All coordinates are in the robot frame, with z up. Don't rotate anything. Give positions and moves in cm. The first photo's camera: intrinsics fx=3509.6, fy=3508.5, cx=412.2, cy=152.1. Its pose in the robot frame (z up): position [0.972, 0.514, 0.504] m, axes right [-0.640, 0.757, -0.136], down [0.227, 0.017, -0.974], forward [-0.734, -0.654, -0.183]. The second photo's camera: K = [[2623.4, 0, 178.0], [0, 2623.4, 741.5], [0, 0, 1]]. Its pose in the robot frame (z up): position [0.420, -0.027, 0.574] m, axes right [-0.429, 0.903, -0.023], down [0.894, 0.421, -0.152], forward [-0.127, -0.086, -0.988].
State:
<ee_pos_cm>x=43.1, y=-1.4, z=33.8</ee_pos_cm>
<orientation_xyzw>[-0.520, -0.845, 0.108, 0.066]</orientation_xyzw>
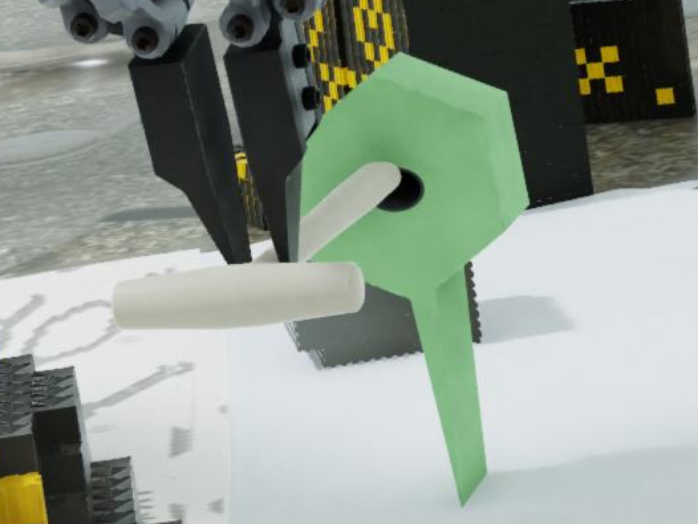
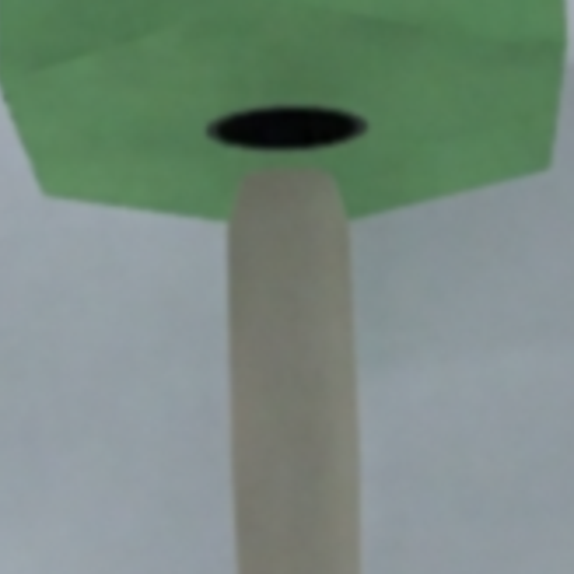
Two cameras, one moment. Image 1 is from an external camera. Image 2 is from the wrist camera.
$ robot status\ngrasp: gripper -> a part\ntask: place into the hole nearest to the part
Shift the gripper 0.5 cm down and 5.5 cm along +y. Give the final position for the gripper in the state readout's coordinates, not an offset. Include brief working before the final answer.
Now at x=43.1, y=-1.4, z=33.8
Move by x=0.0, y=5.5, z=-0.5
x: 43.1 + 0.0 = 43.1
y: -1.4 + 5.5 = 4.1
z: 33.8 - 0.5 = 33.3
=> x=43.1, y=4.1, z=33.3

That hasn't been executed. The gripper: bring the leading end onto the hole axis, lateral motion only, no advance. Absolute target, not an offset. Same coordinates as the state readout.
x=43.1, y=-1.4, z=33.2
